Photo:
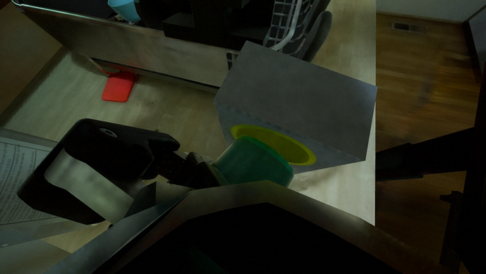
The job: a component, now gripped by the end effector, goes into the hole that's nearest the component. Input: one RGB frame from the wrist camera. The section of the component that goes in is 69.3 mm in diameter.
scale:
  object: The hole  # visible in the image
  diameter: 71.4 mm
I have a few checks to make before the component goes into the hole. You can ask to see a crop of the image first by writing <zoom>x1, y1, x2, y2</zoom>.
<zoom>220, 100, 340, 220</zoom>
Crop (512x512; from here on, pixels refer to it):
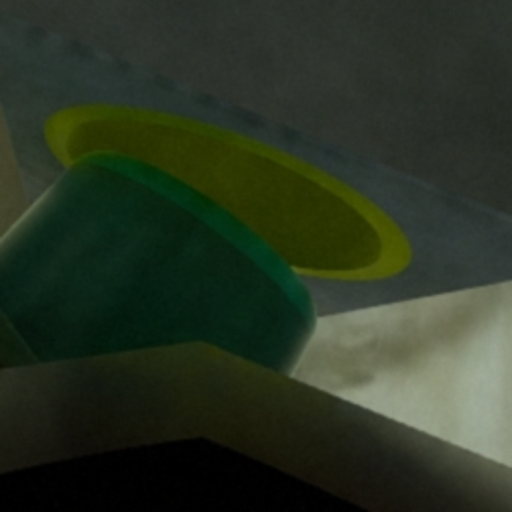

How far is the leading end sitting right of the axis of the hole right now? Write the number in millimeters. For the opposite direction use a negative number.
-1

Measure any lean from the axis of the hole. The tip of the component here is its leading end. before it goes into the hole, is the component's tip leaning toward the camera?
no

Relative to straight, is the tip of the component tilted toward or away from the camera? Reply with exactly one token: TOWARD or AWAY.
AWAY

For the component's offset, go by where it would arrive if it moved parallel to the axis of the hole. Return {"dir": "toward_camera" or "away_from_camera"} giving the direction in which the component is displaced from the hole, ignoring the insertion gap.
{"dir": "away_from_camera"}

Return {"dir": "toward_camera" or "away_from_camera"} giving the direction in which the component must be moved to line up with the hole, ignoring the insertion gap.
{"dir": "toward_camera"}

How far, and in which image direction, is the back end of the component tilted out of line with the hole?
14° to the left

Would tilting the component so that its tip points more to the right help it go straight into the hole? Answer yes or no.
no

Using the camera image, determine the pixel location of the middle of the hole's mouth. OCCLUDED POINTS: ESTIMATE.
(212, 203)

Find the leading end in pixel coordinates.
(192, 239)

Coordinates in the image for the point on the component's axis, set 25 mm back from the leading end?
(128, 329)

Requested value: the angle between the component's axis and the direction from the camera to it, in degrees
75°

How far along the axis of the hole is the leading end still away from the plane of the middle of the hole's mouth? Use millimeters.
8 mm

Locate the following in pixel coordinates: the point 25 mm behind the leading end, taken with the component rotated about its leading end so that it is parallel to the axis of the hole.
(152, 343)

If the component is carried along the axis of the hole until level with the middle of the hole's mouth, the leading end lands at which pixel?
(204, 209)
